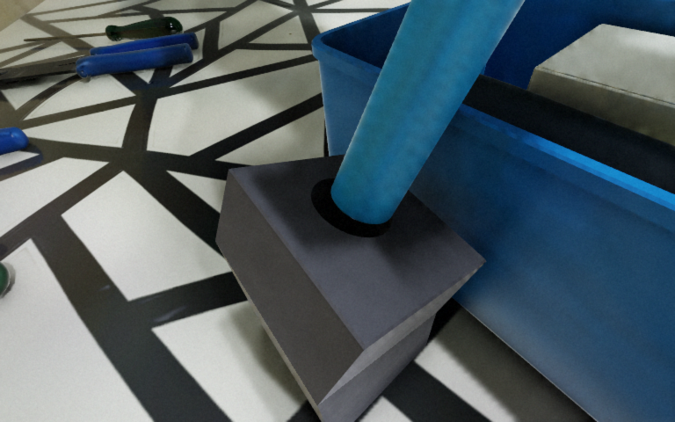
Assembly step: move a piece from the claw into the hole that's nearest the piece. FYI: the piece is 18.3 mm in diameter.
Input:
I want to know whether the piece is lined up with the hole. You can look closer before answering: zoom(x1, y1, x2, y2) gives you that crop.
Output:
zoom(230, 0, 540, 310)
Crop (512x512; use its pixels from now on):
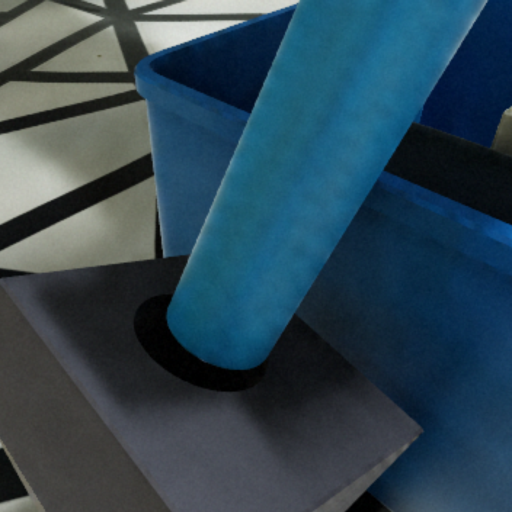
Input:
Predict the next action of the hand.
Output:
It's lined up and straight, so guide it straight in.
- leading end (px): (217, 332)
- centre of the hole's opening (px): (202, 339)
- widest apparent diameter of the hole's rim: 143 px
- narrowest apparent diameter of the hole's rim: 82 px
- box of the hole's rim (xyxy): [133, 294, 266, 391]
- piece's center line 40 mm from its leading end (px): (341, 92)
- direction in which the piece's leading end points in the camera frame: [-0.34, 0.72, 0.61]
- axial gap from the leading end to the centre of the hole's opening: 1.3 mm
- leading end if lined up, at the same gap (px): (204, 333)
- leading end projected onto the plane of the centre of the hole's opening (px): (214, 338)
